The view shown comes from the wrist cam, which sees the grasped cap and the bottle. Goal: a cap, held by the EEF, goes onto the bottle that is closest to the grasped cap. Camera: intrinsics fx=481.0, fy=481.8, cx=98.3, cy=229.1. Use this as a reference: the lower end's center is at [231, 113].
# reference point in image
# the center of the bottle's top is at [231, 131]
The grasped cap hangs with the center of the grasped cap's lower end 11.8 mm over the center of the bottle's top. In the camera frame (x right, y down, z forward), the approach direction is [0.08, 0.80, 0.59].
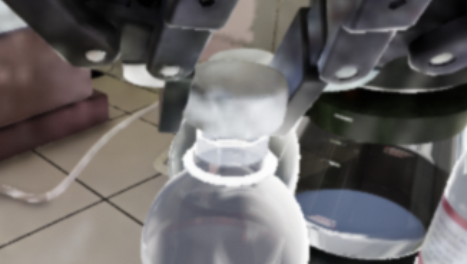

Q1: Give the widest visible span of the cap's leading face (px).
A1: 102 px

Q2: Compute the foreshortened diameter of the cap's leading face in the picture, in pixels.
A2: 47 px

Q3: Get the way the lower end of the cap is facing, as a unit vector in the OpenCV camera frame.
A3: [0.01, 0.75, 0.67]

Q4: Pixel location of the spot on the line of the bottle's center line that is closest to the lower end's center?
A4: [234, 97]

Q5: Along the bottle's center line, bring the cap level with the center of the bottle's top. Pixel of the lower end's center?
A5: [227, 149]

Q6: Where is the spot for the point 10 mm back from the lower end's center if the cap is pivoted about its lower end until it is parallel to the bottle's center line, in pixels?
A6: [233, 80]

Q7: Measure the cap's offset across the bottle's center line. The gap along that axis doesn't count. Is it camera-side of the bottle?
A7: Yes.

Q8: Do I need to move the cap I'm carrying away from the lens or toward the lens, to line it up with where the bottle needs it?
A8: I need to move it away from the lens.

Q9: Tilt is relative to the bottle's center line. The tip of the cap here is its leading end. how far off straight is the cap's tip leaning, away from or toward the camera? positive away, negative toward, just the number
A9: +4°

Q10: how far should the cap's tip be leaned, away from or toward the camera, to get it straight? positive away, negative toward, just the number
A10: -4°

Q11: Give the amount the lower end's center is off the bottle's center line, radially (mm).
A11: 13.4 mm
